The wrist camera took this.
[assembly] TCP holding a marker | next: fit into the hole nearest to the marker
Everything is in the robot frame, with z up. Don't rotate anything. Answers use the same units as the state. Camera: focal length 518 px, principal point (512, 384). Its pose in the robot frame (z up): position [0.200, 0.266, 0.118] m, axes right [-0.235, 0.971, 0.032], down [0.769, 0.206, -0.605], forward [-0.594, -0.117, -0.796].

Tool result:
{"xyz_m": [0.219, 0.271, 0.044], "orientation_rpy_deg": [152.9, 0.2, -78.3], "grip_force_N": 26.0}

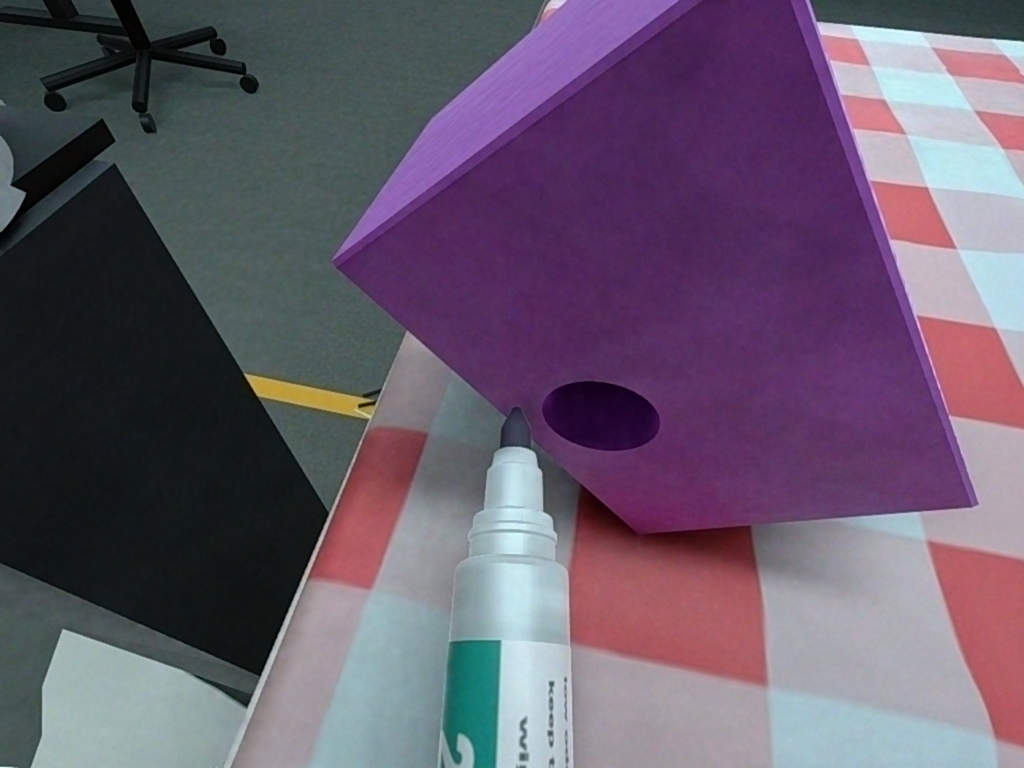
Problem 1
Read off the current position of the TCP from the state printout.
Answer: [0.219, 0.271, 0.044]
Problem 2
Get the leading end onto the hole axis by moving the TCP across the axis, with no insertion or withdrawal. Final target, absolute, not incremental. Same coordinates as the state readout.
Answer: [0.219, 0.285, 0.042]
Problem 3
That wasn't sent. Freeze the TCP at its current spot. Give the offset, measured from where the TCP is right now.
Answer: [0.000, 0.000, 0.000]
